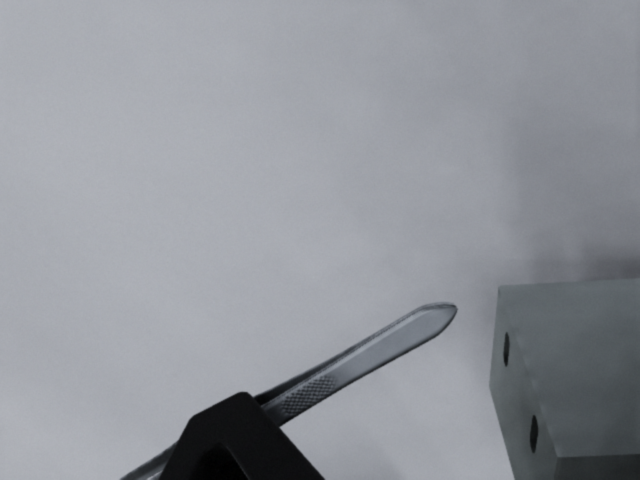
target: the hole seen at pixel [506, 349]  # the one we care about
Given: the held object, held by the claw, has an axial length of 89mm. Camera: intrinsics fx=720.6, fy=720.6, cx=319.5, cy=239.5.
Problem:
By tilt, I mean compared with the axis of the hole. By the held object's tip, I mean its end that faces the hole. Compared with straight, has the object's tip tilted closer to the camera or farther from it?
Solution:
Closer to the camera.
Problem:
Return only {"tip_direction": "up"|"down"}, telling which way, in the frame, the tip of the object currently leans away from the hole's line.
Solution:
{"tip_direction": "up"}
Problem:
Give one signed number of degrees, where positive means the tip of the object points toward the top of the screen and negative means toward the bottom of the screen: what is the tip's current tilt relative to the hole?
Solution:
26
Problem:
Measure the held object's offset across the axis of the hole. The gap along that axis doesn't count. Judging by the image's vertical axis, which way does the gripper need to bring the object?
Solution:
Down
